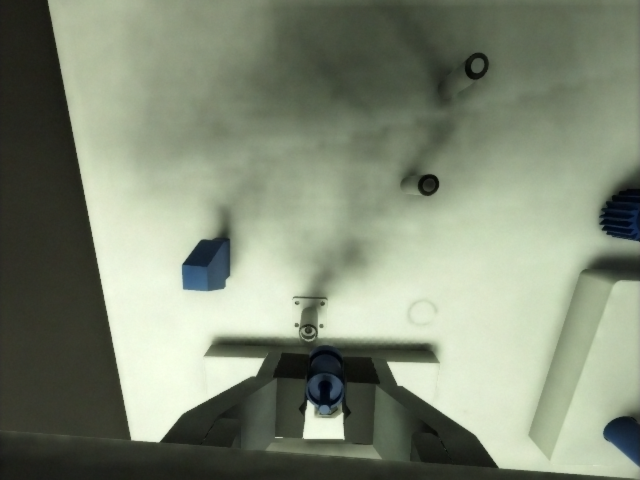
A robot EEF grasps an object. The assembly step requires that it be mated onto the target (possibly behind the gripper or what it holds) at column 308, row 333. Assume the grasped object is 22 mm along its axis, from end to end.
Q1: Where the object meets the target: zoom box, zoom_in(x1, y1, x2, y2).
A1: zoom_in(260, 290, 420, 450)
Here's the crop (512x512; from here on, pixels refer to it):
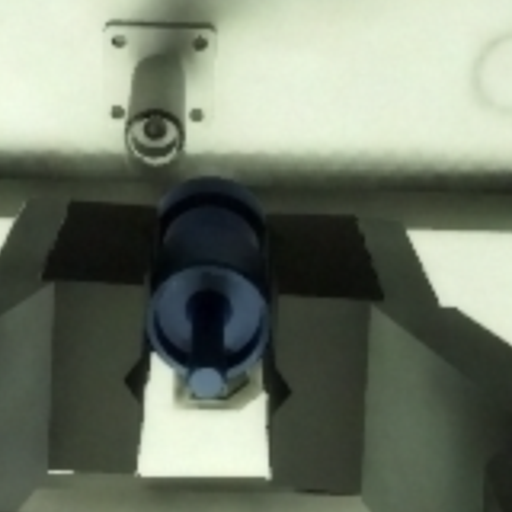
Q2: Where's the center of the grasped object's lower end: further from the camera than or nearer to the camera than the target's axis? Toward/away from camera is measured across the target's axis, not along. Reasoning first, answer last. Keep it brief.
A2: Leading end at (211, 230), target at (154, 139)
Gap along the axis ≈ 10.7 mm
Pushed straight on, it lands at (208, 171)
Its miss has a component of 32.5 px further from the camera
Scale that way ≈ 6.41 px/mm
Offset = 32.5 / 6.41 = 5.1 mm
=> Further
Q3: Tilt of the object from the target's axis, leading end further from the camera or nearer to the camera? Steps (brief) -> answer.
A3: Leading end at (211, 230)
20 mm back along its center line: (207, 362)
If it were straight, that would be at (218, 383)
The difference has a component of 19.9 px nearer to the camera
At about 8.35 px/mm, that's 19.9 / 8.35 = 2.4 mm
Its tail end leans asin(2.4 / 20) = 7° that way, so its leading end points further from the camera
=> Further
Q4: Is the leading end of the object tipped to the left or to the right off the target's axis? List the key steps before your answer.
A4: Leading end at (211, 230)
20 mm back along its center line: (207, 362)
If it were straight, that would be at (218, 383)
The difference has a component of 11.3 px to the left
At about 10.35 px/mm, that's 11.3 / 10.35 = 1.1 mm
Its tail end leans asin(1.1 / 20) = 3° that way, so its leading end points to the right
=> Right
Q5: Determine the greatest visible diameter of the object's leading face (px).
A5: 120 px
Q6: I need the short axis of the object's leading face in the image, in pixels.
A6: 110 px
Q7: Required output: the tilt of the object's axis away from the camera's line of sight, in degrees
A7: 34°
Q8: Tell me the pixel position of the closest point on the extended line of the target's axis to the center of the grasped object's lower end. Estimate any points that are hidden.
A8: (150, 194)
